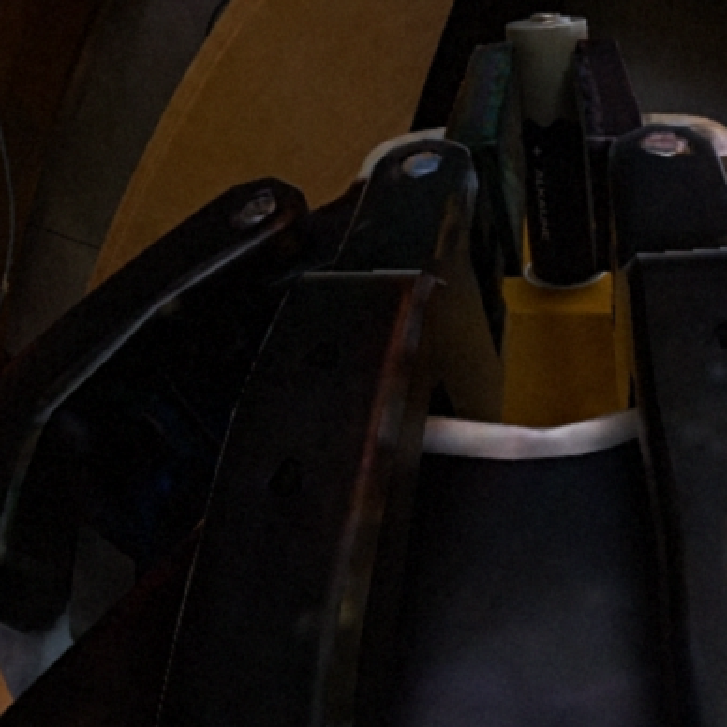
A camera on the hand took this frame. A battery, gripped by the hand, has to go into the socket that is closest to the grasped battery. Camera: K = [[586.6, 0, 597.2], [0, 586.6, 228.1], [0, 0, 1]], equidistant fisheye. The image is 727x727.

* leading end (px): (566, 267)
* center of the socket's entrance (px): (565, 268)
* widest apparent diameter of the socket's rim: 77 px
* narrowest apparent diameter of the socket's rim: 33 px
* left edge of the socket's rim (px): (527, 271)
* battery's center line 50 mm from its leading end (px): (545, 16)
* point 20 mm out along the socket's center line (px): (558, 178)
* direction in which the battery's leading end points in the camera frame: [0.05, 0.89, 0.45]
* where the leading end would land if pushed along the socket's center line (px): (567, 278)

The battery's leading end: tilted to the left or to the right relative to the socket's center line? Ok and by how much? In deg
0 degrees

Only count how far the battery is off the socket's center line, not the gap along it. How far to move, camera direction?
4.9 mm away from the camera.

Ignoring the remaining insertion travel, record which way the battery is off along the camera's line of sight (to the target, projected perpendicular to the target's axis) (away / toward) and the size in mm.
Toward, 4.9 mm

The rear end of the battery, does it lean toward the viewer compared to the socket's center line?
yes
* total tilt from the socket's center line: 5 degrees
